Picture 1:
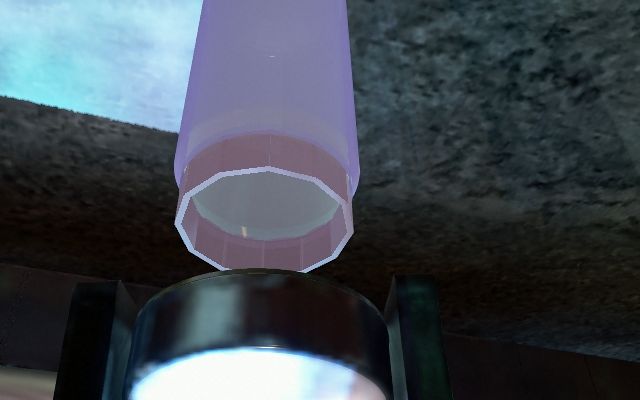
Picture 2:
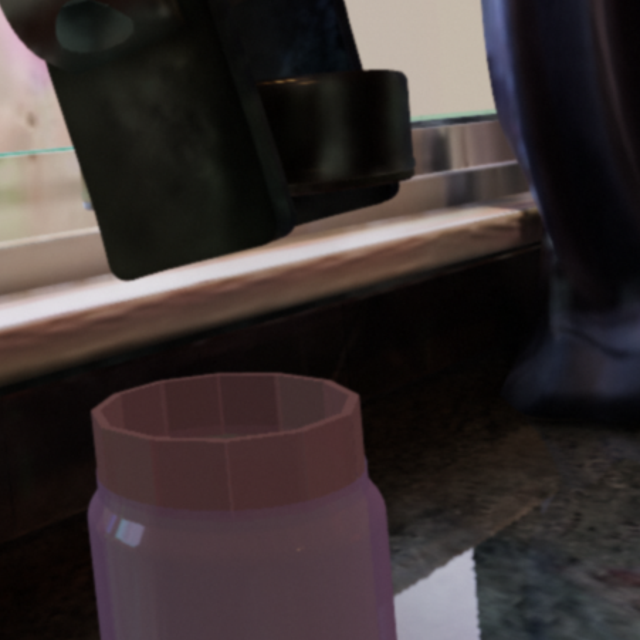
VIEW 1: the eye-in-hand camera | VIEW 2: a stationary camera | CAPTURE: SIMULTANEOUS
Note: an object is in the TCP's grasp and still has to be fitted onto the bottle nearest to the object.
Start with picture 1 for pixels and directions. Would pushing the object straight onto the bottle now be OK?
No. Move the object 6.8 mm away from the camera. Then push it straight on.
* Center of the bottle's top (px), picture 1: (265,228)
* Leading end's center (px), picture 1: (262,338)
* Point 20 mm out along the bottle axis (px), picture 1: (261,307)
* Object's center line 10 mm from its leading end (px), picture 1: (260,391)
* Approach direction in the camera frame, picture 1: [-0.02, -0.75, 0.66]
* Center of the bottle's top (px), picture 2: (220,402)
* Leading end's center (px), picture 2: (242,193)
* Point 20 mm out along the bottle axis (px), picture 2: (207,268)
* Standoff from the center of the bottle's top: 30.6 mm
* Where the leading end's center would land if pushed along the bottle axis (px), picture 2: (262,407)
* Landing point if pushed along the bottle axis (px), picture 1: (268,208)
